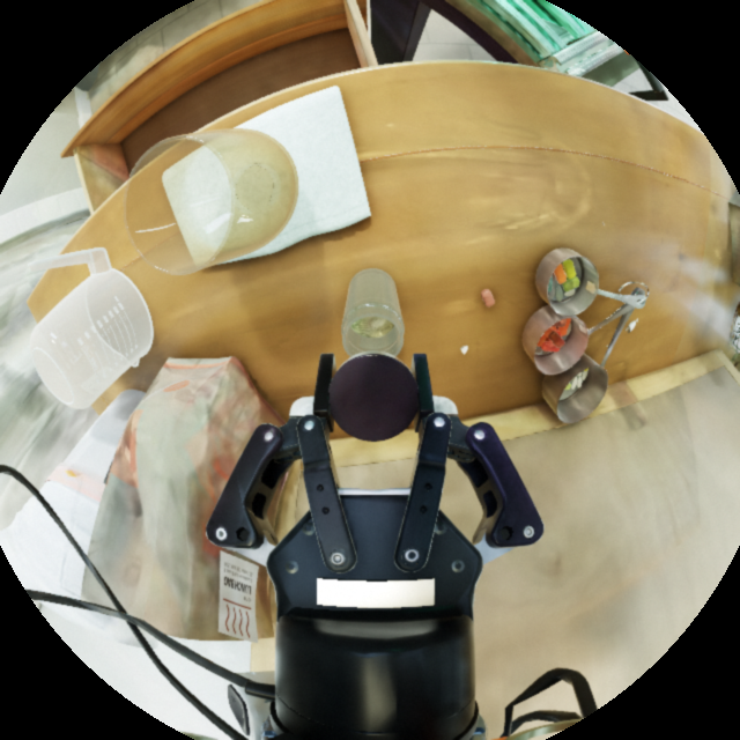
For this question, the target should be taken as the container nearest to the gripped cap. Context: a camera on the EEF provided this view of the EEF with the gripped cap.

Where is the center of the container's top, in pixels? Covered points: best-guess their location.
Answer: [372, 340]
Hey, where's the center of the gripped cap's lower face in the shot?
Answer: [373, 393]
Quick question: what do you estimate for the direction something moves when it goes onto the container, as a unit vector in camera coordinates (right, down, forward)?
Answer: [0.00, -0.61, 0.79]
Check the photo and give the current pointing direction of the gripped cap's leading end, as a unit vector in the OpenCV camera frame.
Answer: [0.02, -0.19, 0.98]
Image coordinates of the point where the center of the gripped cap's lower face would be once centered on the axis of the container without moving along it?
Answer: [373, 386]
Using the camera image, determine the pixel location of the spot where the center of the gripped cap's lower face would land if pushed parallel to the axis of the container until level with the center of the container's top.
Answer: [373, 347]
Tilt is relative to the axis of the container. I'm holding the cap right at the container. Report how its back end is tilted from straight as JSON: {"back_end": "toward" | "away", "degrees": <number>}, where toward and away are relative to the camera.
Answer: {"back_end": "toward", "degrees": 27}
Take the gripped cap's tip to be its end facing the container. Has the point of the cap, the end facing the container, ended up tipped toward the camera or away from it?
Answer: Away from it
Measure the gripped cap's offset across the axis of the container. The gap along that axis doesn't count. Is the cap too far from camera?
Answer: Yes
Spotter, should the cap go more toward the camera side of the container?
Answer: Yes
